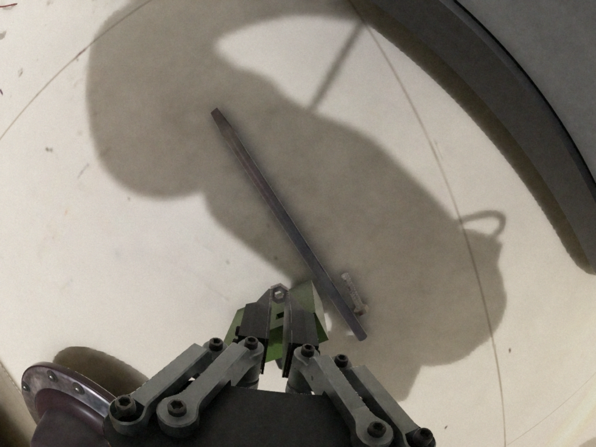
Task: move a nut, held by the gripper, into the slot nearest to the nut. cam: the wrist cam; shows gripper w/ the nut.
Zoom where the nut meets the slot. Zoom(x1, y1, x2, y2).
zoom(240, 260, 340, 360)
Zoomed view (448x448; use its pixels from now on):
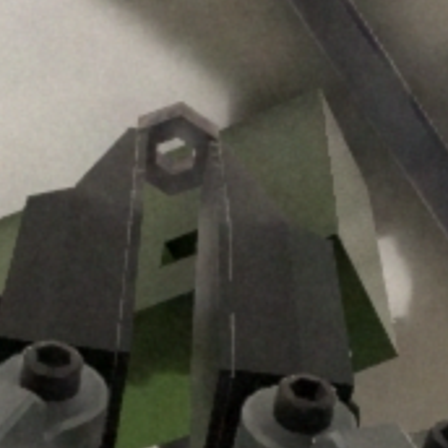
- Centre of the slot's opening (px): [215, 233]
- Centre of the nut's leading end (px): [191, 181]
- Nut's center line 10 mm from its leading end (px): [161, 120]
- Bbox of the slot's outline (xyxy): [159, 199, 270, 267]
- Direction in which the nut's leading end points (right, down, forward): [0.37, 0.89, 0.25]
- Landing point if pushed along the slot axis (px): [221, 238]
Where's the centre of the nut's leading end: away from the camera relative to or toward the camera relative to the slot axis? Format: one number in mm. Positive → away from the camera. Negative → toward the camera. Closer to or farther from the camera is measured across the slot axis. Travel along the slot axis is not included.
-2.5
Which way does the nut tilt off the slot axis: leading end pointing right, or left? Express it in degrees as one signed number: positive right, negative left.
-1
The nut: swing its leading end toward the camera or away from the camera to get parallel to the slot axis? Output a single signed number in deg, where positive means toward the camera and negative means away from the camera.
7
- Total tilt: 7°
